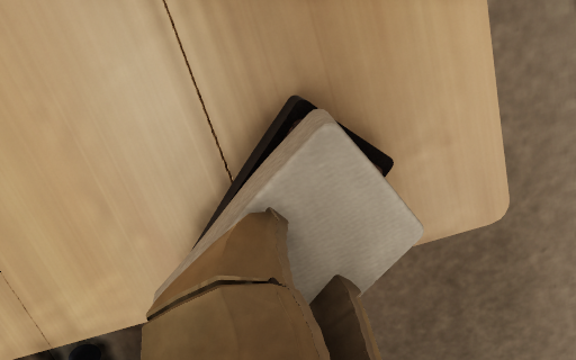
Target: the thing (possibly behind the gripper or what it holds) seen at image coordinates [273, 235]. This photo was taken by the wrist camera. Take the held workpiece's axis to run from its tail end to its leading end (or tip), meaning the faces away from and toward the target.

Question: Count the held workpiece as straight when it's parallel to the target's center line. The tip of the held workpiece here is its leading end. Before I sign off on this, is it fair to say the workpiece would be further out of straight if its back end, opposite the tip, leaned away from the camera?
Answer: Yes
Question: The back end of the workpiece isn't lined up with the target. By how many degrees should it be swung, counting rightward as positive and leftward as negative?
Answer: -8°
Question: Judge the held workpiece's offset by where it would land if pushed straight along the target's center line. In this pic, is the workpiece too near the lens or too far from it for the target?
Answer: Too near
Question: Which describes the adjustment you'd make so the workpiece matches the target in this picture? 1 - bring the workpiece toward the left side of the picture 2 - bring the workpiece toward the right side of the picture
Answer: 1
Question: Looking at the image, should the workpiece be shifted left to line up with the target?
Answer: Yes
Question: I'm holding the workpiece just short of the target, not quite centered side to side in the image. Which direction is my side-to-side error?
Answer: Rightward.
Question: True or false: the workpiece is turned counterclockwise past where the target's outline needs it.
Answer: False
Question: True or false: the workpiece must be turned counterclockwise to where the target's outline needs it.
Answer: True
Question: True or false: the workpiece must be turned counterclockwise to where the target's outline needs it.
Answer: True
